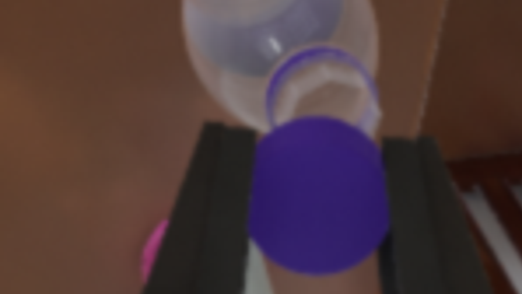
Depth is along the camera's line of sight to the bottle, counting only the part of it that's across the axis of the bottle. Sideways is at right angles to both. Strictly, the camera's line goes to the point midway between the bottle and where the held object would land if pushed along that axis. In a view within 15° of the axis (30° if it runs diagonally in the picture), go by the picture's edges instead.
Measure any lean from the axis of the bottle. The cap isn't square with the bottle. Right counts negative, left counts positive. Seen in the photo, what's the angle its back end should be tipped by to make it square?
-12°
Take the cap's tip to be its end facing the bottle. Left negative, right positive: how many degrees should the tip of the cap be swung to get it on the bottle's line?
-12°
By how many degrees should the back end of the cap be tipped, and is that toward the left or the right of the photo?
12°, toward the right.
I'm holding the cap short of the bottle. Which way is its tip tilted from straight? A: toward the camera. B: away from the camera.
B
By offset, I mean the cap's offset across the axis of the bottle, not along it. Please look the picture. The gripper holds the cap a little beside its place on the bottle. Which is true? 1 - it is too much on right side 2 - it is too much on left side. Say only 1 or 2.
2
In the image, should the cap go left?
No
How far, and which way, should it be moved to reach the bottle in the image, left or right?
9.8 mm right
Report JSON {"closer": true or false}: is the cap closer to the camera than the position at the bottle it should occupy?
{"closer": true}
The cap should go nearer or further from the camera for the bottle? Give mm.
Further, 6.5 mm.
